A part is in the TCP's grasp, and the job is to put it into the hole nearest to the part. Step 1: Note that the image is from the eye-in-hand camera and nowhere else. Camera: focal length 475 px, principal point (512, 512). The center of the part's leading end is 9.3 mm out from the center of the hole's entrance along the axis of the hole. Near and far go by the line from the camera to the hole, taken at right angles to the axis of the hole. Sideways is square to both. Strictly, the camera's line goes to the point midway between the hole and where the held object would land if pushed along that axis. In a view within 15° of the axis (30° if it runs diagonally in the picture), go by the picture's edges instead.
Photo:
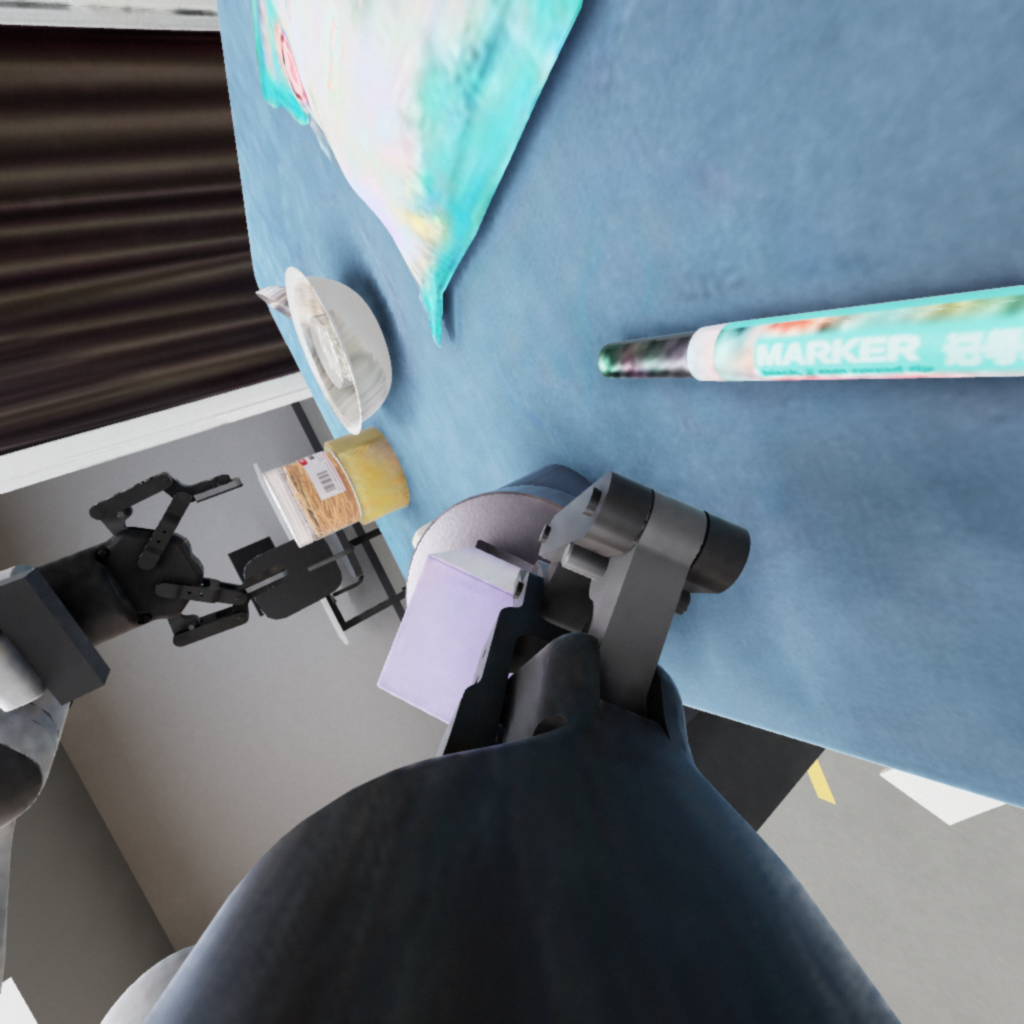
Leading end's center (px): (500, 622)
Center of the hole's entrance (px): (509, 613)
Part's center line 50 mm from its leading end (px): (463, 652)
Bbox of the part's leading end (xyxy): [430, 545, 576, 700]
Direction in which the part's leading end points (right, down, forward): [0.23, 0.02, 0.97]
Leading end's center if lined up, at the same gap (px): (501, 620)
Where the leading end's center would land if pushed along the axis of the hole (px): (508, 614)

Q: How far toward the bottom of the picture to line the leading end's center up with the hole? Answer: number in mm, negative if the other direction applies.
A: -0.2

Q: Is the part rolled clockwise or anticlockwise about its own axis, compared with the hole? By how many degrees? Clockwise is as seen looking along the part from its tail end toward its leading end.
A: 0°

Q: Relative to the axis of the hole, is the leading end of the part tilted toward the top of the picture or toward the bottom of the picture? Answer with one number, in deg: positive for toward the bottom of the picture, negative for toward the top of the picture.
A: +1

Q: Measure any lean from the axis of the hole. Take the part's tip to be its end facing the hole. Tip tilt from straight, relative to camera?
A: 13° away from the camera.

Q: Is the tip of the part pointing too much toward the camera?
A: No

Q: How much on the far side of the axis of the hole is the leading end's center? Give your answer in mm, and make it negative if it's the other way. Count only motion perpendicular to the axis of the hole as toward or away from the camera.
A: +0.6
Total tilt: 13°
